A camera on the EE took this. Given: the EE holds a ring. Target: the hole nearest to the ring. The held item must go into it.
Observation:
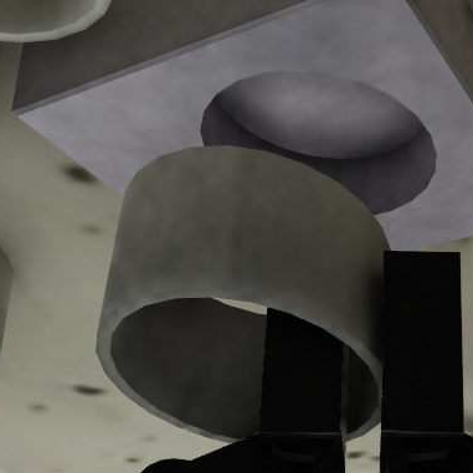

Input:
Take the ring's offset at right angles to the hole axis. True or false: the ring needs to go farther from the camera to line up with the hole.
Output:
True
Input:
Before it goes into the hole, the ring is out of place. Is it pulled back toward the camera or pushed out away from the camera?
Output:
Pulled back
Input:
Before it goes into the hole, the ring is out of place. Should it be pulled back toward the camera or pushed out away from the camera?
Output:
Pushed out
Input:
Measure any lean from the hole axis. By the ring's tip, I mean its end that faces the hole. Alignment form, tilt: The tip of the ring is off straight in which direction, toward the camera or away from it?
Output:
The tip is off straight by 7° away from the camera.
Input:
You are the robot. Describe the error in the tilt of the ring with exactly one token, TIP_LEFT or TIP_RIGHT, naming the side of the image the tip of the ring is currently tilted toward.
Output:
TIP_RIGHT
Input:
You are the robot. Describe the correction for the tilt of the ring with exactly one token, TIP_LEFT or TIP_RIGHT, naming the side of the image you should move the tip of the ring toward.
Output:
TIP_LEFT
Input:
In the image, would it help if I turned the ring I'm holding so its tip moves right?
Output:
No
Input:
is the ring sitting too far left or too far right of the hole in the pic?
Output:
too far left
